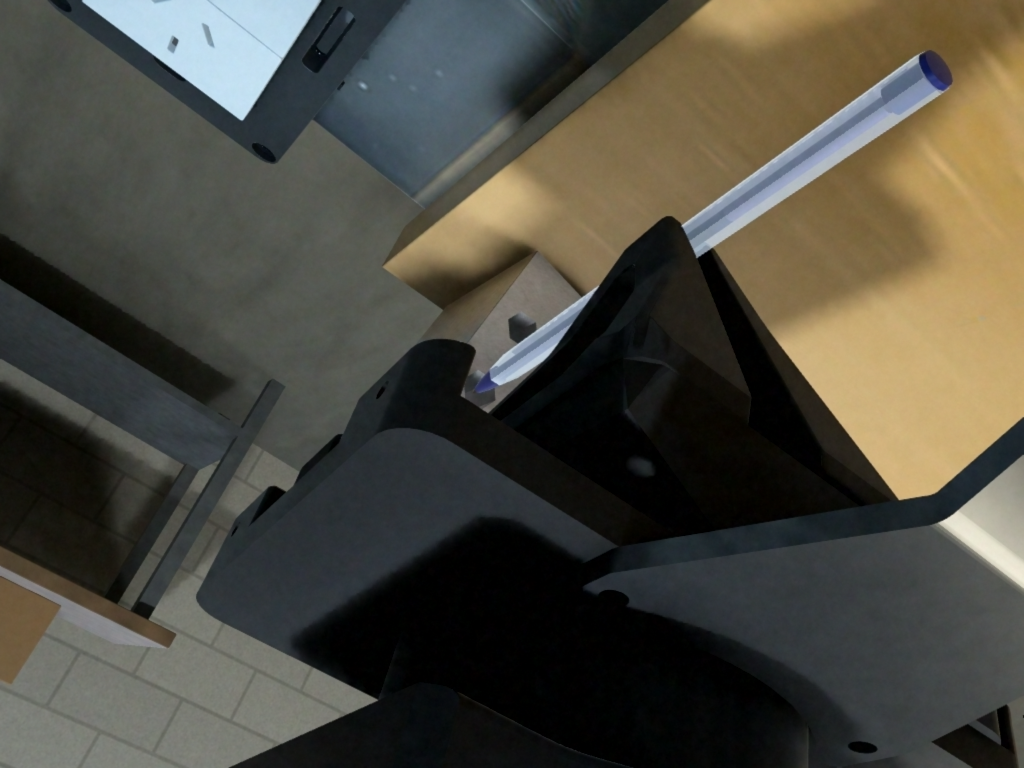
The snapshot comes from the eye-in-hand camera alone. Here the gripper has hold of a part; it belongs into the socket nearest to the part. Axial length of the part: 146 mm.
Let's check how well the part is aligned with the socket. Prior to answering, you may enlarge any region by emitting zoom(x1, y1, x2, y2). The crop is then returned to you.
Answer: zoom(430, 320, 540, 430)
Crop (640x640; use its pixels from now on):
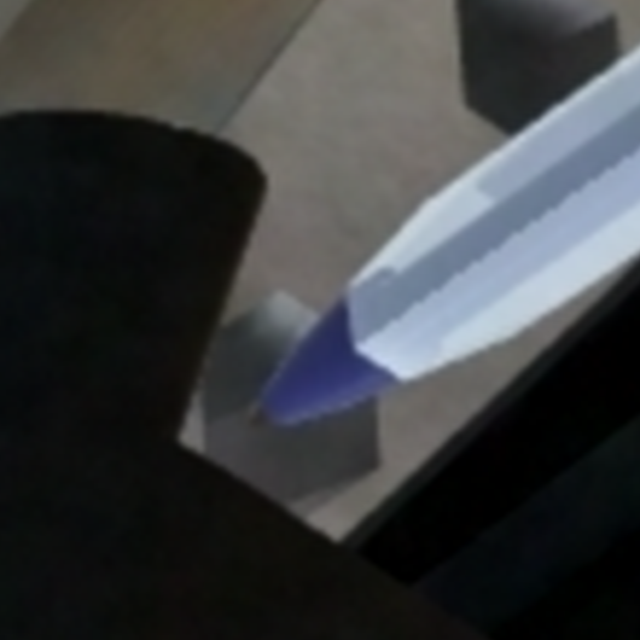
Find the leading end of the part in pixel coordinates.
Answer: [255, 419]
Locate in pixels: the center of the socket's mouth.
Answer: [289, 405]
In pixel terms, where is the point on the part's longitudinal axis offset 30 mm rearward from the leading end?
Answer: [596, 182]
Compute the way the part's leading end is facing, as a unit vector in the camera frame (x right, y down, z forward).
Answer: [-0.53, 0.35, 0.77]
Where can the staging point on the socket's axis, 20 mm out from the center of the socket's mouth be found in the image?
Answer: [515, 308]
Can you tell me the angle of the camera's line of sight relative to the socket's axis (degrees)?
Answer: 34 deg
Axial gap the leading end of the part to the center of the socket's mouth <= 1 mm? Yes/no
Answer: yes
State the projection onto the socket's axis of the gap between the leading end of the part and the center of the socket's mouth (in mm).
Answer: 0.2 mm
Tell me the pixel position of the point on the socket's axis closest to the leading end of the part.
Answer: [291, 405]
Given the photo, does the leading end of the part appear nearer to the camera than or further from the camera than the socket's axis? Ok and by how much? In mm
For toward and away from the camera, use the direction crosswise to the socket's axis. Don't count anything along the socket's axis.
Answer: nearer, 2.2 mm
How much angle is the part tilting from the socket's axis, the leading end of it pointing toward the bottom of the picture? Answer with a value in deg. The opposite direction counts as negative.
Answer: 7
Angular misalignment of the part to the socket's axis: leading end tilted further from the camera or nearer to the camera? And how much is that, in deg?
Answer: nearer, 3 deg
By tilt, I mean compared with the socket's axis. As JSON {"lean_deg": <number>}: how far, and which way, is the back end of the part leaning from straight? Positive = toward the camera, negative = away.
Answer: {"lean_deg": -3}
